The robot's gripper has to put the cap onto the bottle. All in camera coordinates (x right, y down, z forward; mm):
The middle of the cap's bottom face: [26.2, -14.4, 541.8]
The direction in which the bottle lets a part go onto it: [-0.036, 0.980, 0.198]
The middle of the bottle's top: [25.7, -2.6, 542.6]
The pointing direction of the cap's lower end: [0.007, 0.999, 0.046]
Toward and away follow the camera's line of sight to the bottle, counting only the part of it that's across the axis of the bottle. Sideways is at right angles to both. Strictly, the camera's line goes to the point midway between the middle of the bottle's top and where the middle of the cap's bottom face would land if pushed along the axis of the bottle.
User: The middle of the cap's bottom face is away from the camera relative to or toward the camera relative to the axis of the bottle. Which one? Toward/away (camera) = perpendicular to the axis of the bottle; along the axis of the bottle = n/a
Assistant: Away
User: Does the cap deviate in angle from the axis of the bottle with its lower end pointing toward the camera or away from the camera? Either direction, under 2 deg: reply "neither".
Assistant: Toward
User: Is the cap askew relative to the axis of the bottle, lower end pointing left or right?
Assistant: Right
